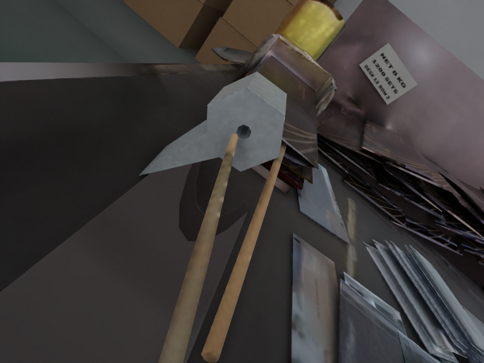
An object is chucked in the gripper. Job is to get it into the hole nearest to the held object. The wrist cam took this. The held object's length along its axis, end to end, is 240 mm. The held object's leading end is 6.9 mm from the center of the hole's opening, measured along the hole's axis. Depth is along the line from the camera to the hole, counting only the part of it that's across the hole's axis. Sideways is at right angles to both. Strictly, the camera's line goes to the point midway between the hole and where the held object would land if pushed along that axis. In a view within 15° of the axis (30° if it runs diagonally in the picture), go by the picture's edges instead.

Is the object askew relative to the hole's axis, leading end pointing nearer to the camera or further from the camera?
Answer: nearer
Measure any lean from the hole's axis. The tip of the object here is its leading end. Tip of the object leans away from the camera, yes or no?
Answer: No
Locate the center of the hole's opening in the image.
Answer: (243, 132)
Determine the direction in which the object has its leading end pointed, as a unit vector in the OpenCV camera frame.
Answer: [0.13, -0.63, 0.77]
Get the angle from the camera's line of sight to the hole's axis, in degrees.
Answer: 19 deg
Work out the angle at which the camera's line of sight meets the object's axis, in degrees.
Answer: 33 deg
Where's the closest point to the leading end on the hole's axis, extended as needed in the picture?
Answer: (241, 137)
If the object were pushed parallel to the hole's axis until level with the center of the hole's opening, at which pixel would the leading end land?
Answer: (237, 130)
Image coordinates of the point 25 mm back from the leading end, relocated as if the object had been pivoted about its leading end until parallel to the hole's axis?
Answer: (223, 159)
